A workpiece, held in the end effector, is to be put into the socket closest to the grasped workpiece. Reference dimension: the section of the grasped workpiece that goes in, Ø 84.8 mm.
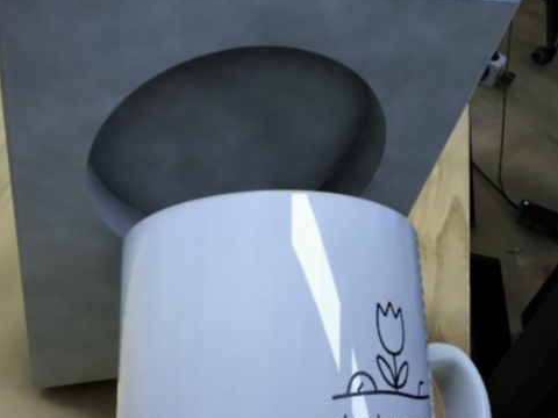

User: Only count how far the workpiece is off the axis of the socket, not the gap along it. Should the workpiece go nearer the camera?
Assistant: Yes
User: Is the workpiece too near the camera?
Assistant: No
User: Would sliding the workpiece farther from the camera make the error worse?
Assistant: Yes
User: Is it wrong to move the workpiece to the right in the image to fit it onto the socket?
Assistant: Yes
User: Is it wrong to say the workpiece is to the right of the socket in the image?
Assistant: No
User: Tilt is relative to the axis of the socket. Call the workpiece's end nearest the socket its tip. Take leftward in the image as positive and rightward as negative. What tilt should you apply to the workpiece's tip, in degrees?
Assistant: 13.7°
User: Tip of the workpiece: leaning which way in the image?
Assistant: Right
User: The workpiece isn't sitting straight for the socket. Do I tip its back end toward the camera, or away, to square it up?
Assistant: Toward
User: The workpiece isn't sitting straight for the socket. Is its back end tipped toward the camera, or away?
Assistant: Away
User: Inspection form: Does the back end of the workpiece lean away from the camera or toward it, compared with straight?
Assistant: The back end leans 15.0° away from the camera.
